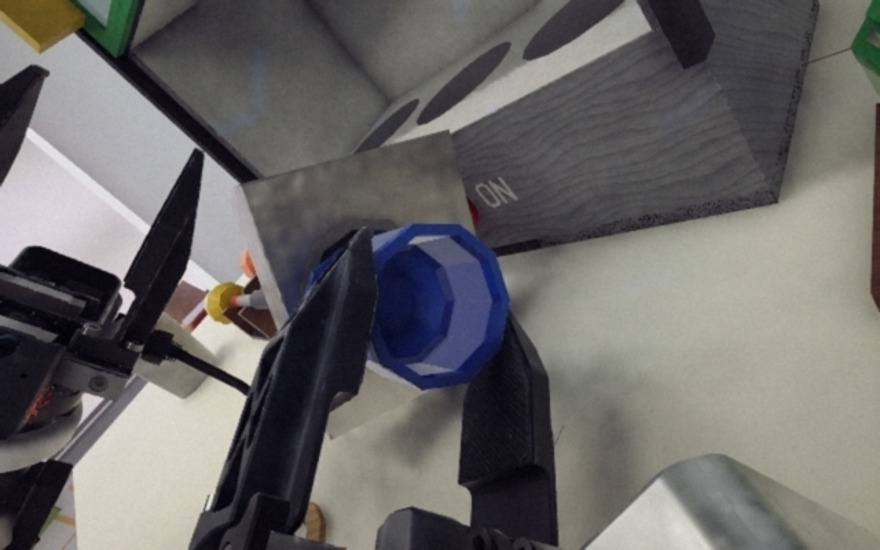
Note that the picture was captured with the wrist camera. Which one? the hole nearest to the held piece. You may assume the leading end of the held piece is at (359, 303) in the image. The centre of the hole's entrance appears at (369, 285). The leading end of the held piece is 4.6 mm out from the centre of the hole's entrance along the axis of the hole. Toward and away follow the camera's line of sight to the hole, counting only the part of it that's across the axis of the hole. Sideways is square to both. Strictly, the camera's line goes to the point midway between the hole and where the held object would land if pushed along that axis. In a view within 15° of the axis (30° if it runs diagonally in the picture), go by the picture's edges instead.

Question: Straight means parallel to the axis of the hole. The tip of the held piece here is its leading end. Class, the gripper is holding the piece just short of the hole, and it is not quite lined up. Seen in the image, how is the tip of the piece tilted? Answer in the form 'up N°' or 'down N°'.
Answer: down 8°
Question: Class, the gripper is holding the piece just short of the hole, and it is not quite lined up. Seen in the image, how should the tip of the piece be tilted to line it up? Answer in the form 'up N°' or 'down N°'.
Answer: up 8°
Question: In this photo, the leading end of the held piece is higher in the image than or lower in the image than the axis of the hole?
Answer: lower
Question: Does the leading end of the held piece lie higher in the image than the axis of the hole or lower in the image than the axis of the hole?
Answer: lower
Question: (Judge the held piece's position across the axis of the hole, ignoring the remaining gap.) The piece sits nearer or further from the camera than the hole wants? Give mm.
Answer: Nearer, 3.0 mm.
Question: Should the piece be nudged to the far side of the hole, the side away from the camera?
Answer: Yes
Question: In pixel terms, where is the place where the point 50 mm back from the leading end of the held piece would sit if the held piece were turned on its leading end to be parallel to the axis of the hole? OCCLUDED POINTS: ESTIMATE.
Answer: (416, 328)
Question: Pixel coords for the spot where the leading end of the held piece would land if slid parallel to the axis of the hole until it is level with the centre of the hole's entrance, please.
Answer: (355, 302)
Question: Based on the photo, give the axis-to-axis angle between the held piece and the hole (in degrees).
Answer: 8°
